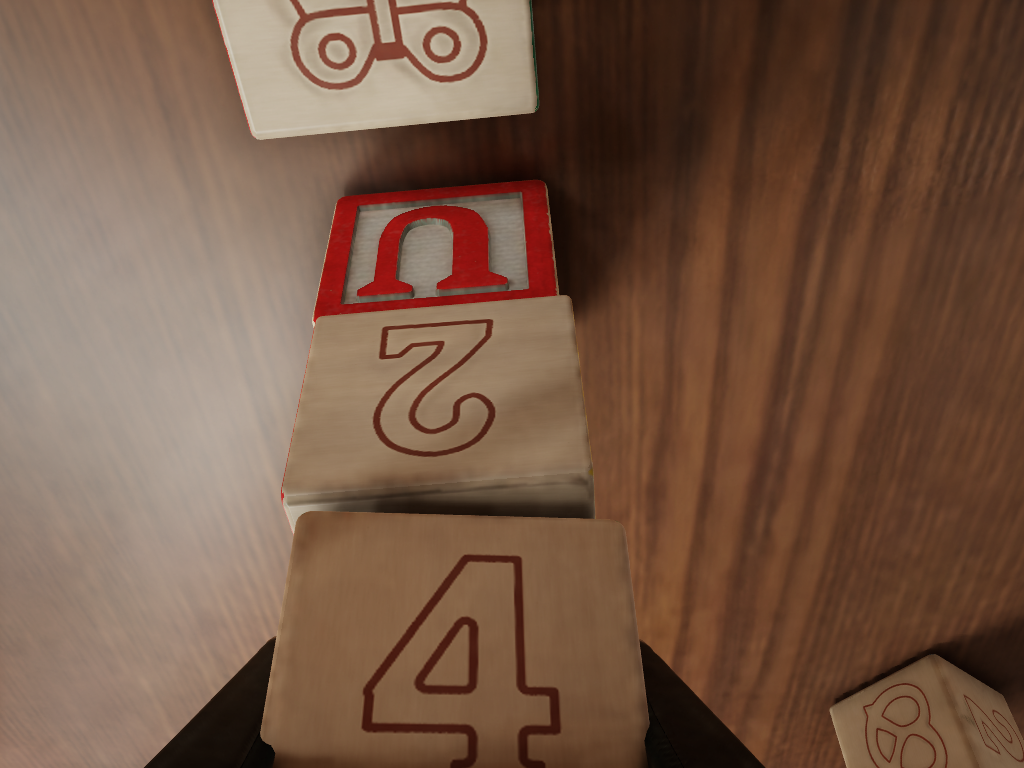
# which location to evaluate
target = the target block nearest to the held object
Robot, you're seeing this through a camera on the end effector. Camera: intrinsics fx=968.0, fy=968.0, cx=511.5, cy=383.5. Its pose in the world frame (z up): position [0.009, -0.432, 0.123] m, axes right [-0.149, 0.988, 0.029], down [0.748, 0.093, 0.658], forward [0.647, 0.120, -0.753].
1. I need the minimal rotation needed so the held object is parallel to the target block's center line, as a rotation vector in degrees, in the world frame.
[0, -4, 0]
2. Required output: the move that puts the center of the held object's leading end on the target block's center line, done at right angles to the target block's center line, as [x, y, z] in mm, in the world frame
[1.5, -0.3, 0.0]
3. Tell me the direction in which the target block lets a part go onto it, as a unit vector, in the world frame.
[0.00, 0.00, -1.00]
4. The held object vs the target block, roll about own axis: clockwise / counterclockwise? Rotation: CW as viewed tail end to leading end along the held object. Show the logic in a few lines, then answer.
Across its leading end, its midline runs from [308, 597] to [604, 604]
Matched to the target block, that would run from [311, 610] to [606, 592]
So it's rolled about 9° clockwise
Final answer: clockwise
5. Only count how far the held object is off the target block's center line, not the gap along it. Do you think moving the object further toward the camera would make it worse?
Yes
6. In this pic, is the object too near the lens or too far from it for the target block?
Too near
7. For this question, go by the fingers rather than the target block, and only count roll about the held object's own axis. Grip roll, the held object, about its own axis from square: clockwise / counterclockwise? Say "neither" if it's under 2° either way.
neither
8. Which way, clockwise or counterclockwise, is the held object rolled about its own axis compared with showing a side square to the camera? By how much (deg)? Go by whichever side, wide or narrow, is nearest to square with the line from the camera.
1° clockwise
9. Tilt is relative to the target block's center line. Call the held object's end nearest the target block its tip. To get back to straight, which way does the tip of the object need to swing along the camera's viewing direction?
Away from the camera
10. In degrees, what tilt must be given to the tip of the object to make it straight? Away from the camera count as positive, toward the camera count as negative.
+4°
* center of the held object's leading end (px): [457, 601]
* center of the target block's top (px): [454, 581]
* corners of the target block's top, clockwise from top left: [275, 497], [595, 471], [603, 650], [338, 670]
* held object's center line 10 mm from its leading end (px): [455, 694]
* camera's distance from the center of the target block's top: 10.3 cm
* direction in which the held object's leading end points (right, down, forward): [-0.02, -0.71, 0.70]
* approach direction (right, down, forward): [-0.03, -0.66, 0.75]
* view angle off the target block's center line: 53°
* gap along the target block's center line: 3.7 mm
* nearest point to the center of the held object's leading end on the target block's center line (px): [453, 610]
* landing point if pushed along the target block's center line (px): [458, 572]
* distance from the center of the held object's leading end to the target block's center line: 1.6 mm
